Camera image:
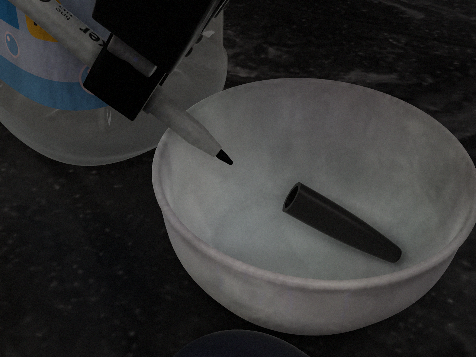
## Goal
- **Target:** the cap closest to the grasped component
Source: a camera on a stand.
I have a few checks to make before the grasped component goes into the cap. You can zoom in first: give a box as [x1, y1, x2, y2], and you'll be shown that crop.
[140, 70, 350, 280]
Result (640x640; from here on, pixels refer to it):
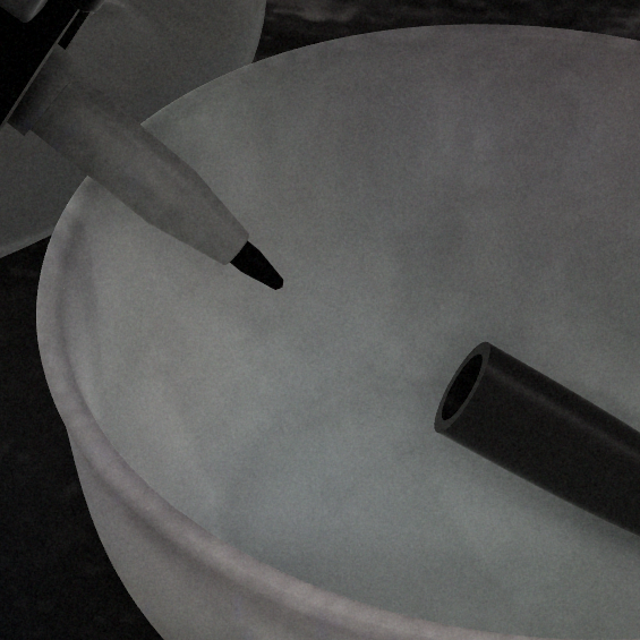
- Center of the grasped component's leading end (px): (282, 287)
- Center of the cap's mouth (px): (462, 387)
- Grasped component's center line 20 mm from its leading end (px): (152, 181)
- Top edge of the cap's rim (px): (480, 354)
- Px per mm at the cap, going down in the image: 8.0
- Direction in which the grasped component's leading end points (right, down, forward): [0.77, 0.62, 0.17]
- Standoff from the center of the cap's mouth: 27 mm
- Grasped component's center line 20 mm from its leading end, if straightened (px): (136, 205)
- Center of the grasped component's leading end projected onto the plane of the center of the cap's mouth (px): (472, 393)
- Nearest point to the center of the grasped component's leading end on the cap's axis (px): (276, 282)
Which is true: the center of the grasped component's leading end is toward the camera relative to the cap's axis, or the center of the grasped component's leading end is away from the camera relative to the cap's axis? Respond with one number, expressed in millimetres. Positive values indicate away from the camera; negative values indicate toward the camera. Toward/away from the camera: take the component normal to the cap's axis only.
-6
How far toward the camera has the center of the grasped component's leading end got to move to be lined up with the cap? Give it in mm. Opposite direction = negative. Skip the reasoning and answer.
-6
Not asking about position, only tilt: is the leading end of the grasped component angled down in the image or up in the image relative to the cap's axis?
Down
